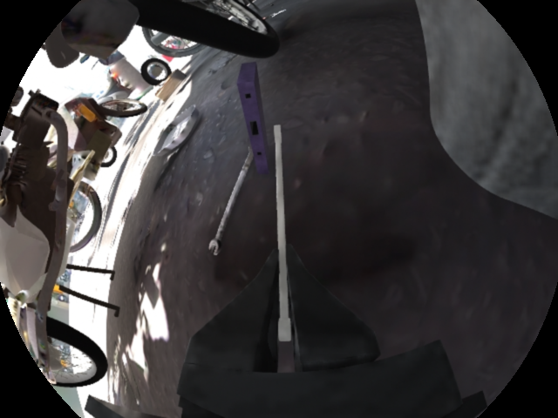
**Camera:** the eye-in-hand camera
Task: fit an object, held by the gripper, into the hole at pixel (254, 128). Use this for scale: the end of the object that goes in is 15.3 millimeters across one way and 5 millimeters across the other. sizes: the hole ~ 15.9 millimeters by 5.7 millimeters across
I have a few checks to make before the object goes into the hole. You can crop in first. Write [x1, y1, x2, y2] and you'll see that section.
[230, 80, 330, 180]
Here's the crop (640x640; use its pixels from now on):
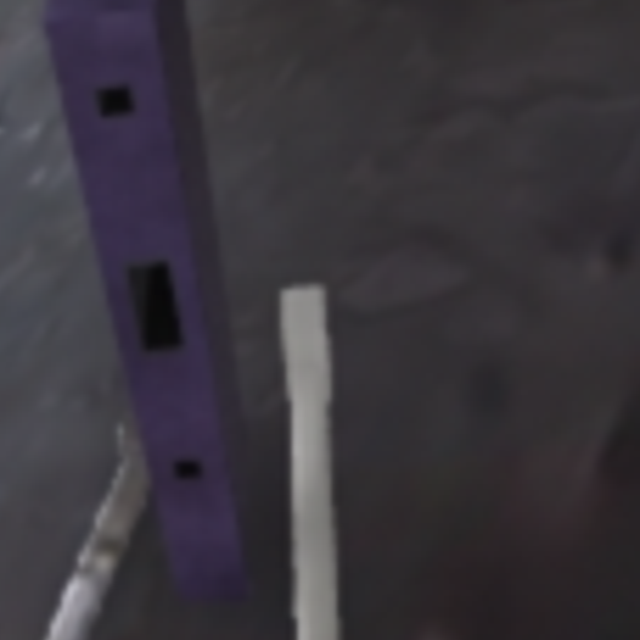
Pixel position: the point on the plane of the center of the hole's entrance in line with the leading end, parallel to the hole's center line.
x=303, y=281
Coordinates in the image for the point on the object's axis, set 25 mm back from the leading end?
x=310, y=440
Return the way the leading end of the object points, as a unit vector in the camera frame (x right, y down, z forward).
[-0.03, -0.89, 0.46]
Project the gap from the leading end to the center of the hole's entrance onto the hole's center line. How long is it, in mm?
5.9 mm
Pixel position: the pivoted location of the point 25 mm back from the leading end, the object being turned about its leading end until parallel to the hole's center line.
x=313, y=445
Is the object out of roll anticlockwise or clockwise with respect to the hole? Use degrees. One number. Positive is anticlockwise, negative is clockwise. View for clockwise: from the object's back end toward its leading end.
2
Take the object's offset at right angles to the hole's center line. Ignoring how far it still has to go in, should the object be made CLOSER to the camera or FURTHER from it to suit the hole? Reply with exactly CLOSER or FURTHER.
FURTHER
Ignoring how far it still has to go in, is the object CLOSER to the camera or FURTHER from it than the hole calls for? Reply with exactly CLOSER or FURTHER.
CLOSER
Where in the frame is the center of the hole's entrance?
x=155, y=307
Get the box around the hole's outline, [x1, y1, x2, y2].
[125, 262, 183, 350]
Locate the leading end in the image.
x=305, y=309
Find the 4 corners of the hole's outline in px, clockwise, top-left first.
x=125, y=266, x=168, y=262, x=183, y=346, x=143, y=350
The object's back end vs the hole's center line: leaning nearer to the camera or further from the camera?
nearer
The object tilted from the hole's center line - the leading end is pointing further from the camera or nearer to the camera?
further
